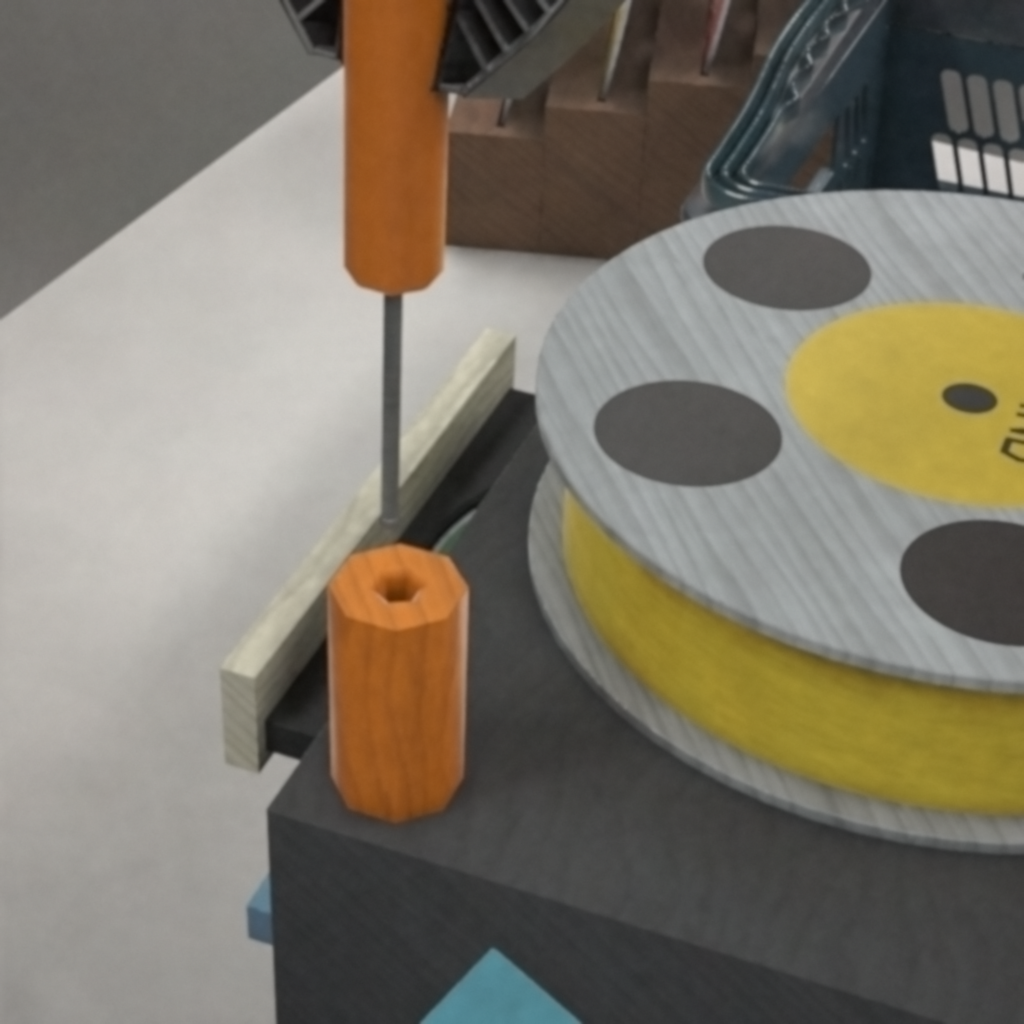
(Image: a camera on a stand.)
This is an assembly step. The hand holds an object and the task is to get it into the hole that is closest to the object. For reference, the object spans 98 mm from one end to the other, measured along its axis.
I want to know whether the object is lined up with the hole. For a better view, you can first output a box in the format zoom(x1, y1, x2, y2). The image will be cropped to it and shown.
zoom(170, 310, 560, 700)
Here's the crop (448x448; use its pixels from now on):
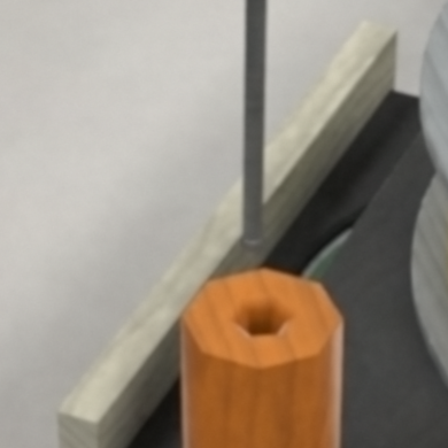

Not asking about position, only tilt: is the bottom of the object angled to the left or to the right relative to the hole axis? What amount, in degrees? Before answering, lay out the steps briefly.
Bottom at (252, 250)
30 mm back along its center line: (255, 73)
If it were straight, that would be at (252, 74)
The difference has a component of 2.9 px to the right
At about 7.37 px/mm, that's 2.9 / 7.37 = 0.4 mm
Its tail end leans asin(0.4 / 30) = 1° that way, so its bottom points to the left
Answer: 1 degree left

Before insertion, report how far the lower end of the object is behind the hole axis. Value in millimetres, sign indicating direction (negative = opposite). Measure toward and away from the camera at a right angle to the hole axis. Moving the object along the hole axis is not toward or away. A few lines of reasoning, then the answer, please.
Bottom at (252, 250), hole at (261, 316)
Gap along the axis ≈ 14.6 mm
Pushed straight in, it lands at (252, 330)
Its miss has a component of 13.8 px toward the viewer
Scale that way ≈ 4.25 px/mm
Offset = 13.8 / 4.25 = 3.2 mm
Answer: -3.2
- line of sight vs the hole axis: 52 degrees
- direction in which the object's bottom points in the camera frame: [-0.05, 0.81, 0.59]
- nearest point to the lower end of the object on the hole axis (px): (262, 237)
